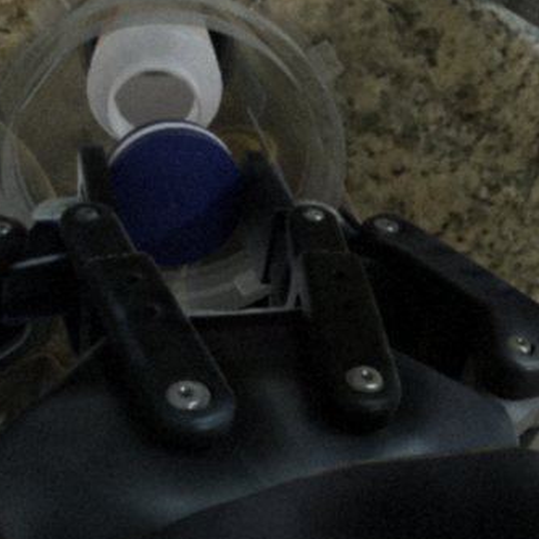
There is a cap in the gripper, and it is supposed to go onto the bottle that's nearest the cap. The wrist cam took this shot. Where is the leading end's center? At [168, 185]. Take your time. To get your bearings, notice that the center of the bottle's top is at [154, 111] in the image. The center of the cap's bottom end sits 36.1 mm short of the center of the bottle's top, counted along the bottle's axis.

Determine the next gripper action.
Swing the cap's back end 8° to the left and 10° further from the camera, pivoting on its leading end. Move the cap 4 mm to the left and 8 mm nearer to the camera. Then push it straight on.
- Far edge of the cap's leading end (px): [170, 248]
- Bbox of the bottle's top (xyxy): [108, 66, 201, 153]
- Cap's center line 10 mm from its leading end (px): [173, 198]
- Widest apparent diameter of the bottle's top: 94 px
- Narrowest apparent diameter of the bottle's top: 86 px
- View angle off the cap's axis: 22°
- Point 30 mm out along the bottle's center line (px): [154, 151]
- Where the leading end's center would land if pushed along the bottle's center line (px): [166, 132]
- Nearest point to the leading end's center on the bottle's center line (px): [154, 161]
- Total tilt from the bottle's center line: 12°
